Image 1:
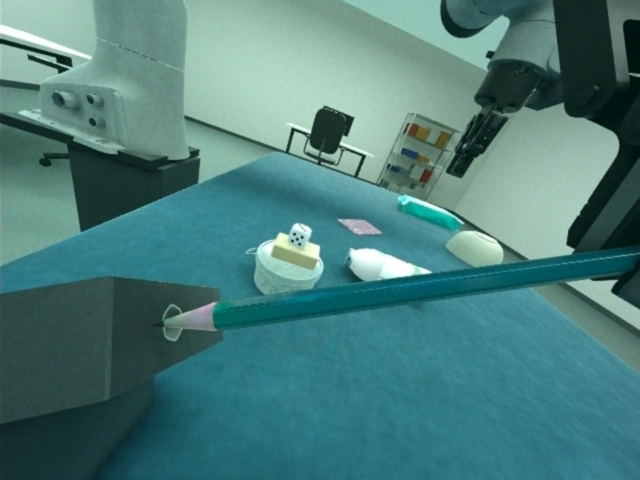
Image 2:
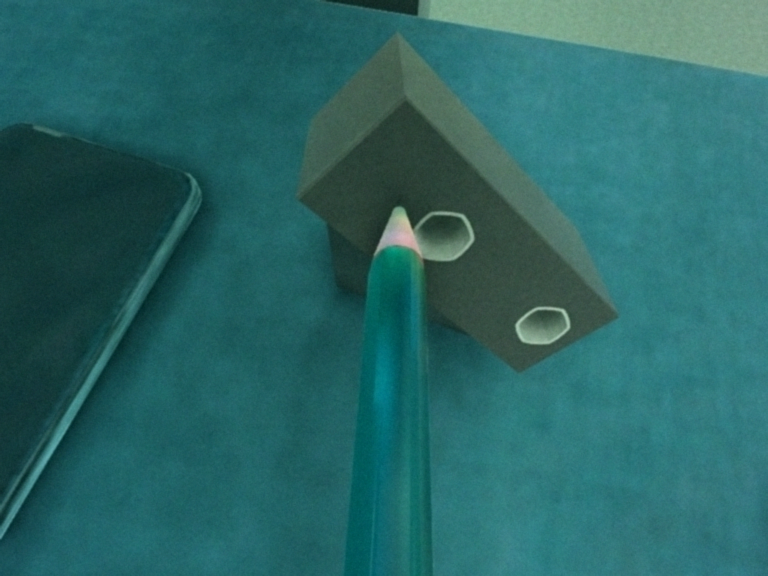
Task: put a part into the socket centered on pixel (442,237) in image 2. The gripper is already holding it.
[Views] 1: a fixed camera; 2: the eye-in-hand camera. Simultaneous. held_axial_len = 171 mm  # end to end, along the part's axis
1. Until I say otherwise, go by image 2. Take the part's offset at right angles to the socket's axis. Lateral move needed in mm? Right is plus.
6.1 mm
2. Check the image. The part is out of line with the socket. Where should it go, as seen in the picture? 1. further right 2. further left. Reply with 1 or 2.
1
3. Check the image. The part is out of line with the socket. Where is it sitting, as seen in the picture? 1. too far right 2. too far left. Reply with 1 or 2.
2
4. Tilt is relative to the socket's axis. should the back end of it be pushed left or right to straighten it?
right
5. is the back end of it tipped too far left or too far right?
left
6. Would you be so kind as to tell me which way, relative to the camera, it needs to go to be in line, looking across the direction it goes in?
Away from the camera
